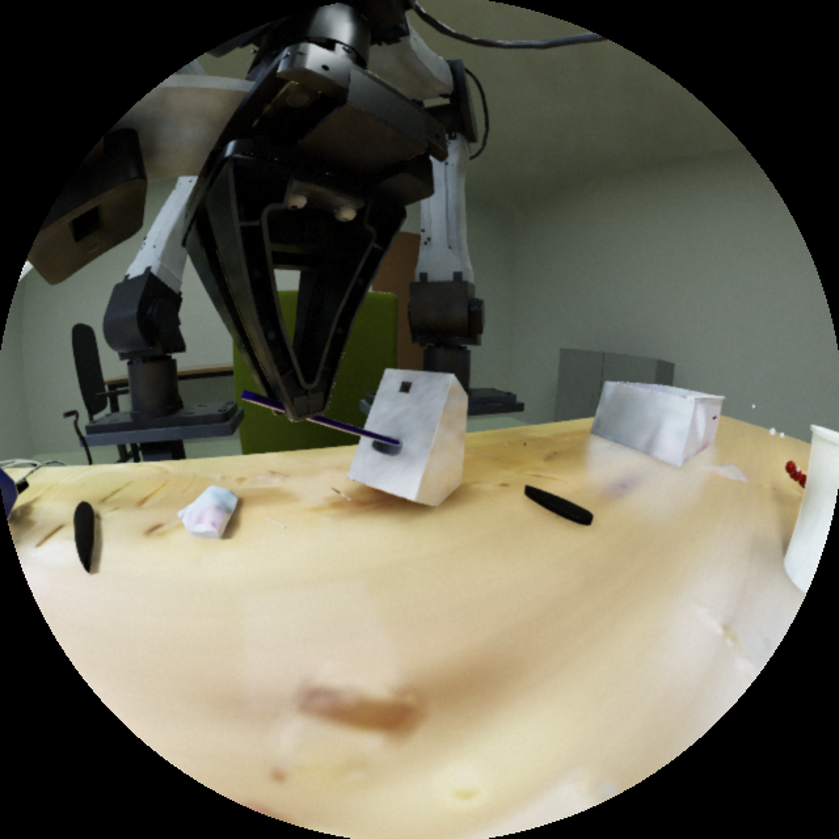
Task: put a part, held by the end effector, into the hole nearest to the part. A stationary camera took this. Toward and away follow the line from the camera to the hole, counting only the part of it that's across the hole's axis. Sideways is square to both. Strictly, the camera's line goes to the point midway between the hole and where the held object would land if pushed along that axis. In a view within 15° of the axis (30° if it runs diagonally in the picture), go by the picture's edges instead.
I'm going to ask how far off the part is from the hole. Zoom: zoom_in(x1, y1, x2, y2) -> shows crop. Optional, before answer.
zoom_in(300, 370, 440, 510)
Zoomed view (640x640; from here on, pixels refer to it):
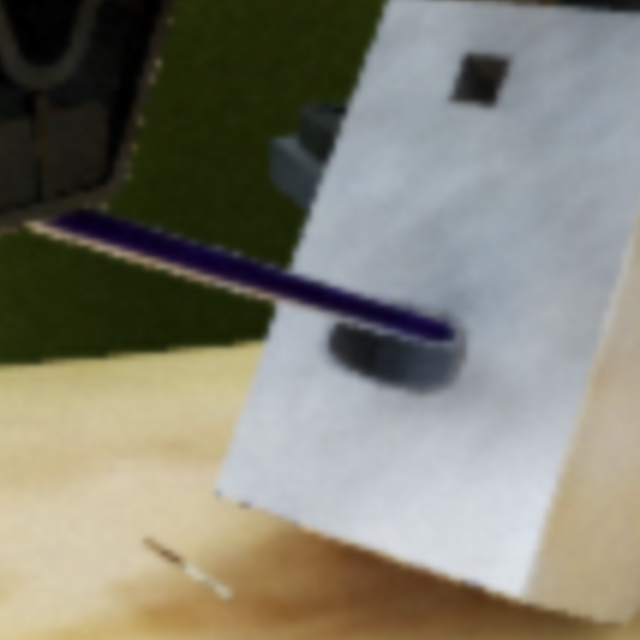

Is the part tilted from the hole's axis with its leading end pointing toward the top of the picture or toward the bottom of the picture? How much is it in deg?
Up, 9°

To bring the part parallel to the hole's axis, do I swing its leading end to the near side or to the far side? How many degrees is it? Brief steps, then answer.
Leading end at (431, 331)
30 mm back along its center line: (222, 268)
If it were straight, that would be at (269, 235)
The difference has a component of 29.1 px to the far side
At about 8.15 px/mm, that's 29.1 / 8.15 = 3.6 mm
Its rear end leans asin(3.6 / 30) = 7° that way, so its leading end points to the near side
So: Far side, 7°

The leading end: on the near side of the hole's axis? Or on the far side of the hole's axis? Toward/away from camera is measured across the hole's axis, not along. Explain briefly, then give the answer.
Leading end at (431, 331), hole at (391, 342)
Gap along the axis ≈ 0.2 mm
Pushed straight in, it lands at (432, 332)
Its miss has a component of 30.6 px to the near side
Scale that way ≈ 7.62 px/mm
Offset = 30.6 / 7.62 = 4.0 mm
So: Near side

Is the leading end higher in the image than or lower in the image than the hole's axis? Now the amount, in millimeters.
Higher, 3.2 mm

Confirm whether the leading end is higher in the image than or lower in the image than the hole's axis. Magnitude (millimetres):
Higher, 3.2 mm

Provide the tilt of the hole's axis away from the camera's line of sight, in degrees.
35°

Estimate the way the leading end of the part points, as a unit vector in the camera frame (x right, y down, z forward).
[0.57, 0.25, 0.78]

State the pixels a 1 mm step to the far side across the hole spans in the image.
7.5
